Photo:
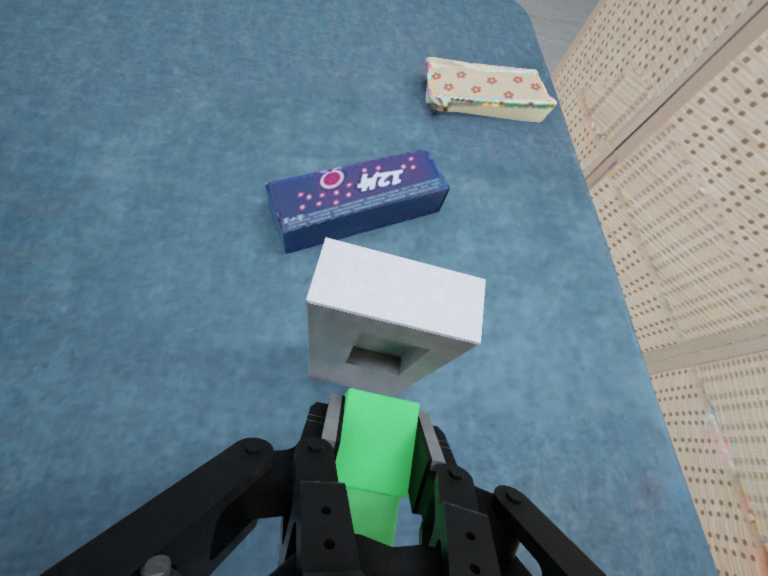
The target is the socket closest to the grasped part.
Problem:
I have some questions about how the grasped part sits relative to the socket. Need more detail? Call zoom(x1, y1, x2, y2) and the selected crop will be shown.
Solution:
zoom(230, 276, 530, 576)
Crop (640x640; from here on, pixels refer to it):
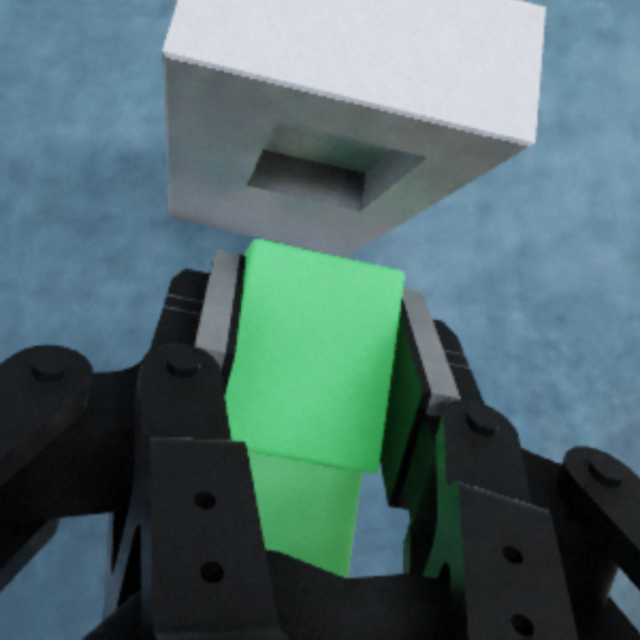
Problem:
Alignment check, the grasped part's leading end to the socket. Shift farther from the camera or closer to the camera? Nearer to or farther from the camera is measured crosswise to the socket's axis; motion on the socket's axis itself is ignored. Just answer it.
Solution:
closer
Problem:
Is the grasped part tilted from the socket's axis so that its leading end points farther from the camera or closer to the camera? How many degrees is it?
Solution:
farther, 0.4°
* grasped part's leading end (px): [305, 271]
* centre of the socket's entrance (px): [323, 173]
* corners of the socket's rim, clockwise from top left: [274, 120], [427, 157], [359, 212], [247, 185]
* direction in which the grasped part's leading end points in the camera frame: [0.18, -0.88, 0.43]
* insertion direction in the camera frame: [0.19, -0.89, 0.43]
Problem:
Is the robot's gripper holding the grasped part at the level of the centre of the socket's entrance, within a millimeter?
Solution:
no
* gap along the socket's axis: 22.3 mm
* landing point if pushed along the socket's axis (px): [323, 178]
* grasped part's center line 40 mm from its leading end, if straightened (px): [267, 464]
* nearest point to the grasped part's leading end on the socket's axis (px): [305, 268]
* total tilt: 0.5°
